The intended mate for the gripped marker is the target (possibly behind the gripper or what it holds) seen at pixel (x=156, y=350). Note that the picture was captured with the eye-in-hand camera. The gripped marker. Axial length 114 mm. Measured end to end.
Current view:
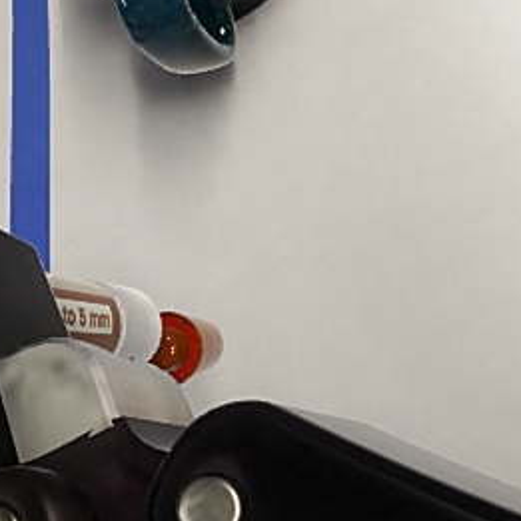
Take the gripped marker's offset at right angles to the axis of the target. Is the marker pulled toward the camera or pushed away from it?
pulled
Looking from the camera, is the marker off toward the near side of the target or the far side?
Near side
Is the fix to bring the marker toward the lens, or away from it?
Away from the lens, 3 mm.
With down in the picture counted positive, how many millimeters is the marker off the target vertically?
-5 mm
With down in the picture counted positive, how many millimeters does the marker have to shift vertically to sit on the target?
5 mm
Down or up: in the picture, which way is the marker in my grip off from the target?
up
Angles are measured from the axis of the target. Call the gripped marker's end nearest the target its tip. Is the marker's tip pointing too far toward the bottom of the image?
Yes
